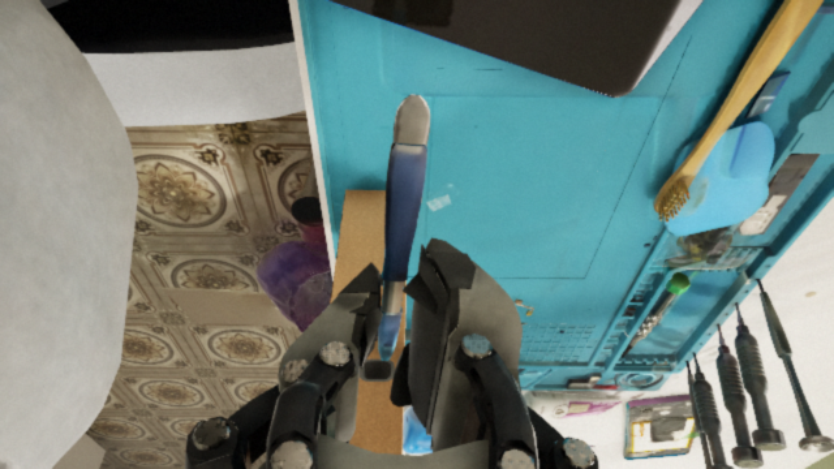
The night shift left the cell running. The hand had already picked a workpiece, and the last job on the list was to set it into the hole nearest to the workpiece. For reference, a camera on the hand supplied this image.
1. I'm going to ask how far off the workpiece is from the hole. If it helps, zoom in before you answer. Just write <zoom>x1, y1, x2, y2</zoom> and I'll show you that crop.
<zoom>330, 280, 470, 420</zoom>
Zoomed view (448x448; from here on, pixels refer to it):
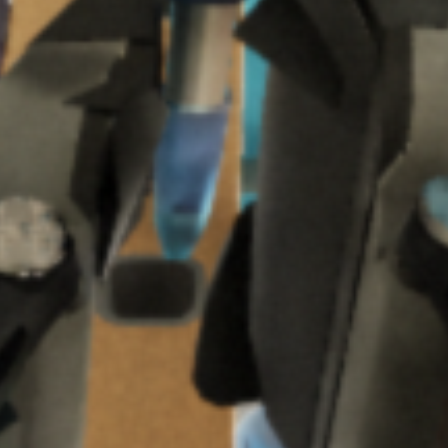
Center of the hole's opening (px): (150, 289)
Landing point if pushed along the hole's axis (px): (177, 279)
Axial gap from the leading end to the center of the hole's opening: 7.3 mm
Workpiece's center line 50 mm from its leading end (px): (195, 90)
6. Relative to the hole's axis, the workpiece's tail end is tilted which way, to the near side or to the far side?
Near side
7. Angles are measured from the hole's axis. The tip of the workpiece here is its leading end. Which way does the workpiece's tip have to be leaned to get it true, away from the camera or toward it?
Toward
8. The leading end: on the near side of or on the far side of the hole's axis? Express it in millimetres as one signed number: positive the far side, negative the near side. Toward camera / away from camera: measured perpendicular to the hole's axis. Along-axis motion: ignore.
1.2
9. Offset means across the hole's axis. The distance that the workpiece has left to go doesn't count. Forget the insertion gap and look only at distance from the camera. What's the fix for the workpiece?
Move it toward the camera.
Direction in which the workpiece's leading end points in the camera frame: [-0.09, 0.57, 0.82]
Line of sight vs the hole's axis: 27.1°
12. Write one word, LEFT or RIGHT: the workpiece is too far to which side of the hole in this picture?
RIGHT
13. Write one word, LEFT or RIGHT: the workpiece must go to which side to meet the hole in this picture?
LEFT
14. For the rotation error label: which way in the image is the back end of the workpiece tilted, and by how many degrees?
Right, 3.2°
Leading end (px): (176, 254)
